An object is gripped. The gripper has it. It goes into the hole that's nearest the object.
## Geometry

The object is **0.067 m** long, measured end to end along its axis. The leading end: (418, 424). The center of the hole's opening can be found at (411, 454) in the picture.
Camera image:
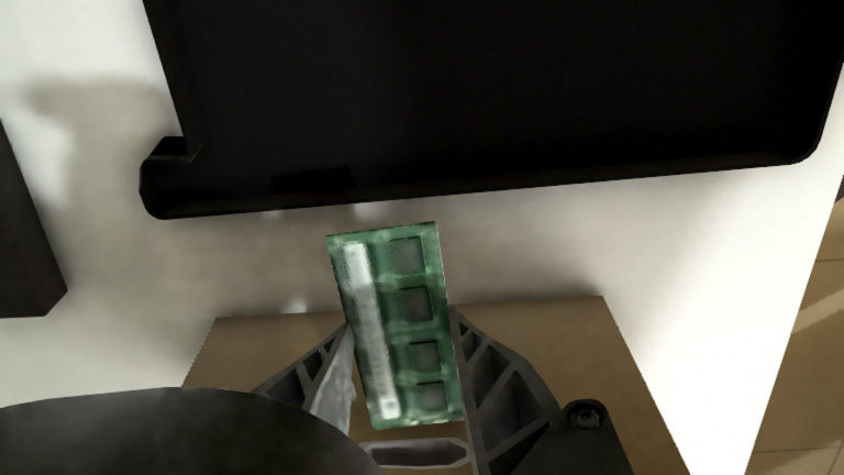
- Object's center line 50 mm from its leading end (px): (391, 285)
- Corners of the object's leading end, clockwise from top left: (373, 428), (464, 418), (464, 420), (372, 430)
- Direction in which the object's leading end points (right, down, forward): [0.14, 0.89, 0.44]
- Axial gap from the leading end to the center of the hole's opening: 11 mm
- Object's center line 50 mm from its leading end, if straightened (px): (405, 291)

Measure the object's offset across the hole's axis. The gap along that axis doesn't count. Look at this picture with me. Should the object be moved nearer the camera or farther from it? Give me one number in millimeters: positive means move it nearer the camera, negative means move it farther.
+2 mm

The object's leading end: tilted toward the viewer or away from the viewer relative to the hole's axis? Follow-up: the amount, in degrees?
Toward, 4°

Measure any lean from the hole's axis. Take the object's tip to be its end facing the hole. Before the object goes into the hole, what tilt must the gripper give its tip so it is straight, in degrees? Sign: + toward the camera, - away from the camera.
-4°

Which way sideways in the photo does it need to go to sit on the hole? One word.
left

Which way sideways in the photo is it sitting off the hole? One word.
right

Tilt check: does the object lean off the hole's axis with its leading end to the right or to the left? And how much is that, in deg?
Right, 4°

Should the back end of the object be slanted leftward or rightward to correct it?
It should be slanted rightward.
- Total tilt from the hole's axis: 6°
